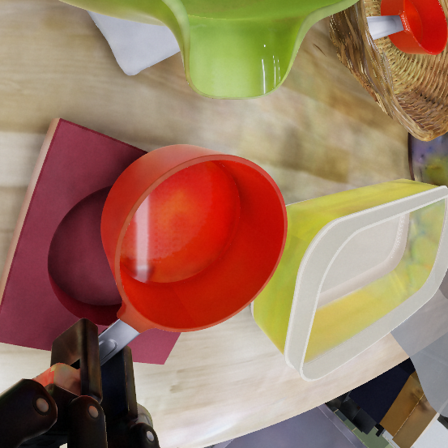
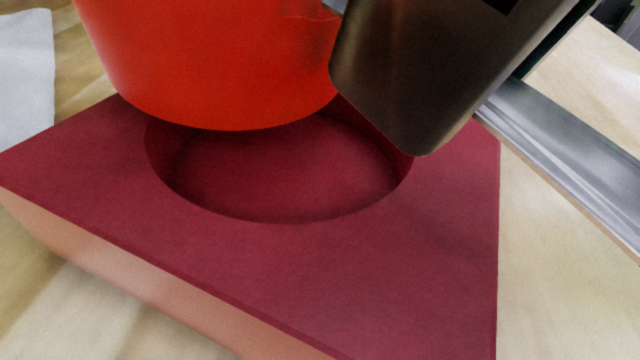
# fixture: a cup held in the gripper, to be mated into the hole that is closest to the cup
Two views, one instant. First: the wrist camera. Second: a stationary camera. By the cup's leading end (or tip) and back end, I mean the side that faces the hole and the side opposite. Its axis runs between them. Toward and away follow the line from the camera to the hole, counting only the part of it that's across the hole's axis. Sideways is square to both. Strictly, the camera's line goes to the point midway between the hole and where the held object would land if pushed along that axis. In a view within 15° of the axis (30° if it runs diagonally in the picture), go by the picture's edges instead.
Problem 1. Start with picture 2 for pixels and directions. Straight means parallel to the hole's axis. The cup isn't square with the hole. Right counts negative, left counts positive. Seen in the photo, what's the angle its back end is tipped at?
-2°
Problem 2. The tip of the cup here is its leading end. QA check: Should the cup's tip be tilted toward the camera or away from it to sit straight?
The tip should be tilted 4° toward the camera.
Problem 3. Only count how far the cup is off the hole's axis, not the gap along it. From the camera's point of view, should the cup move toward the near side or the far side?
Toward the near side.
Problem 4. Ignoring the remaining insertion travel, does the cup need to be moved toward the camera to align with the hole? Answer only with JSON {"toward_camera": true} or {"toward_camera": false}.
{"toward_camera": true}
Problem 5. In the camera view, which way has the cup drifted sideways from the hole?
To the left
